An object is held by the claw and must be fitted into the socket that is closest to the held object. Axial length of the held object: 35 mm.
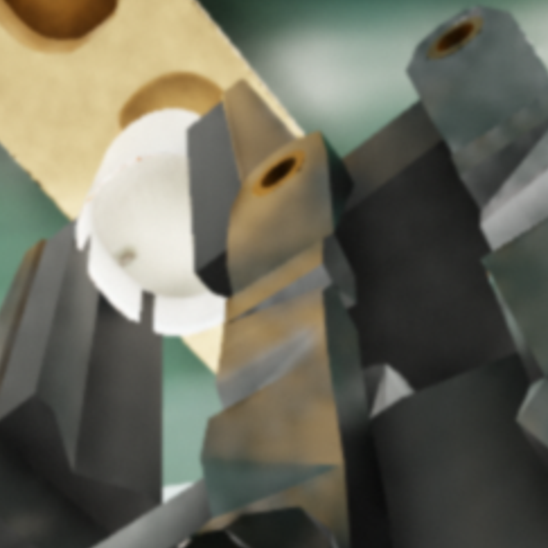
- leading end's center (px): (178, 184)
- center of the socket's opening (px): (184, 141)
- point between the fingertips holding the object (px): (174, 223)
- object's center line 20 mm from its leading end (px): (176, 217)
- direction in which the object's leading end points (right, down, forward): [-0.03, -0.32, 0.95]

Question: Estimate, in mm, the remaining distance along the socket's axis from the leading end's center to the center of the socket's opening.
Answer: Hard to tell when looking along the axis: roughly 22 to 42 mm. A look from the side would help.
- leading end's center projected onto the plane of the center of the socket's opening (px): (175, 144)

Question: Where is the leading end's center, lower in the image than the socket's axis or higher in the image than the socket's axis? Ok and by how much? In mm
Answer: 1 mm lower
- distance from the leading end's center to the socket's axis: 2 mm
